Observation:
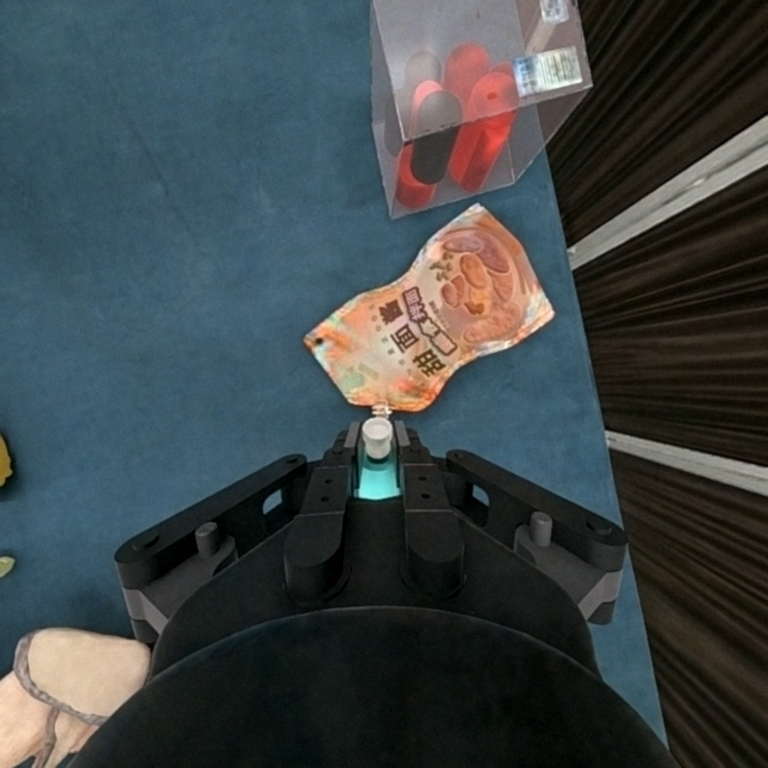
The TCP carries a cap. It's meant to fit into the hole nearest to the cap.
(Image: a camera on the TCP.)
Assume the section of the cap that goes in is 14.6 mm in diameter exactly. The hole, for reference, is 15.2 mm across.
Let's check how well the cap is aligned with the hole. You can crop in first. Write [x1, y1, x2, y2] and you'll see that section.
[320, 390, 420, 490]
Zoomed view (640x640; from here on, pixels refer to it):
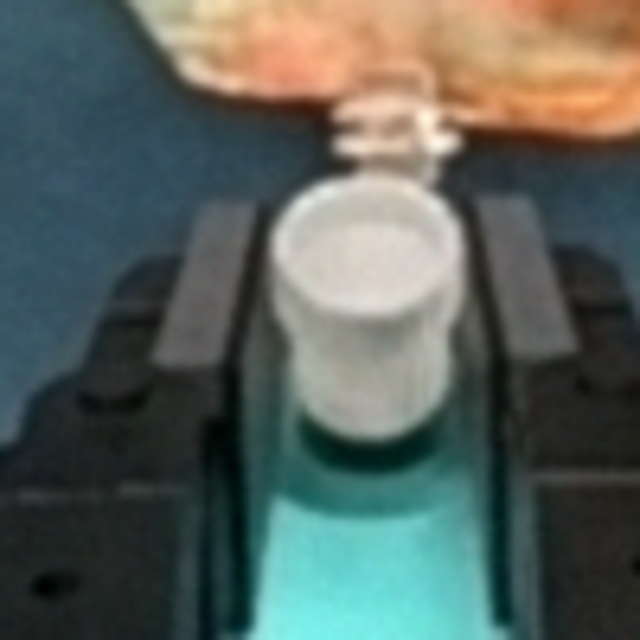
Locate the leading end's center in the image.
(371,376)
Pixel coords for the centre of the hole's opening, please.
(372,423)
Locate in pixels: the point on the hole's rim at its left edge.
(296,425)
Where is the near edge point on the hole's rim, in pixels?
(374,476)
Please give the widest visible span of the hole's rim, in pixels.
153 px
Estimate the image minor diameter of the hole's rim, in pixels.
103 px
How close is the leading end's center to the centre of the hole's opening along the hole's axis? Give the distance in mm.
8 mm
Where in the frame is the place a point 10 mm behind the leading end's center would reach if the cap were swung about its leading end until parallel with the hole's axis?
(369,291)
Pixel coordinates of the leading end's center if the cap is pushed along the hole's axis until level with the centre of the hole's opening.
(373,444)
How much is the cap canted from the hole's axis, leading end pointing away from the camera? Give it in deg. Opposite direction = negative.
13
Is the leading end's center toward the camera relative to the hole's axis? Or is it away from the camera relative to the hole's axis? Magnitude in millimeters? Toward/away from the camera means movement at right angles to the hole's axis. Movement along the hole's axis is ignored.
Toward, 3 mm
